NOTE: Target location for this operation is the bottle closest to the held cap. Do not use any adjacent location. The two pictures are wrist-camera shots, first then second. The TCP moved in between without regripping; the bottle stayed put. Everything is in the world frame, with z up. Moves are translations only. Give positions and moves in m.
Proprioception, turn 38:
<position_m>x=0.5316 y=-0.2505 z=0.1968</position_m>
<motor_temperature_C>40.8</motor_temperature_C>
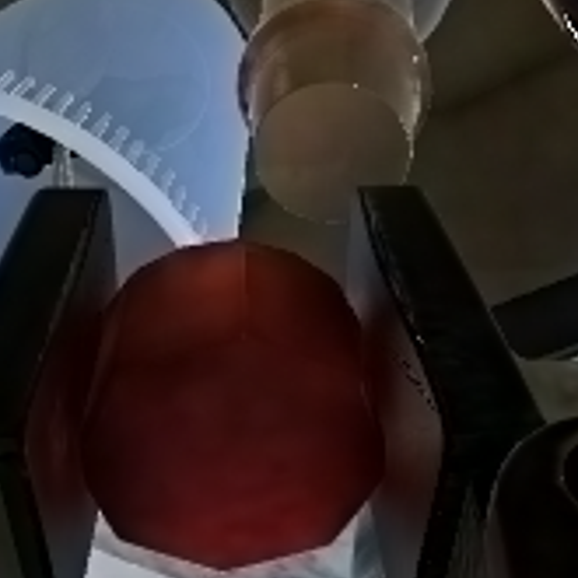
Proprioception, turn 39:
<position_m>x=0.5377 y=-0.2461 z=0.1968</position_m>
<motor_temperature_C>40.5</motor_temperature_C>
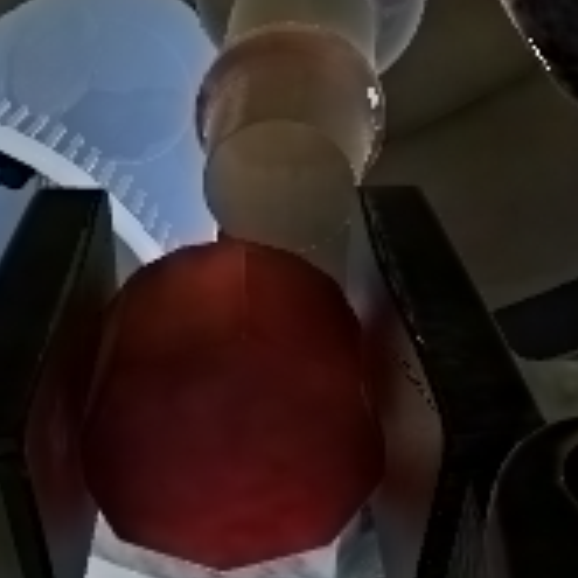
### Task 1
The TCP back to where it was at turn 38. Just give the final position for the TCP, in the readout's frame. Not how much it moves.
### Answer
x=0.5316 y=-0.2505 z=0.1968
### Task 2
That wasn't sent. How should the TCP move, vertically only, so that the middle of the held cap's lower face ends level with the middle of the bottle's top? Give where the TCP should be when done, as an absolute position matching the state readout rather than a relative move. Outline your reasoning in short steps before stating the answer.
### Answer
Now at x=0.5377 y=-0.2461 z=0.1968
Move by x=0.0000 y=0.0000 z=-0.0283
x: 0.5377 + 0.0000 = 0.5377
y: -0.2461 + 0.0000 = -0.2461
z: 0.1968 - 0.0283 = 0.1685
Answer: x=0.5377 y=-0.2461 z=0.1685
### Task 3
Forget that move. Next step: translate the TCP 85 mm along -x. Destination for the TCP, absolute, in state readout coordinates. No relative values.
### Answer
x=0.4527 y=-0.2461 z=0.1968
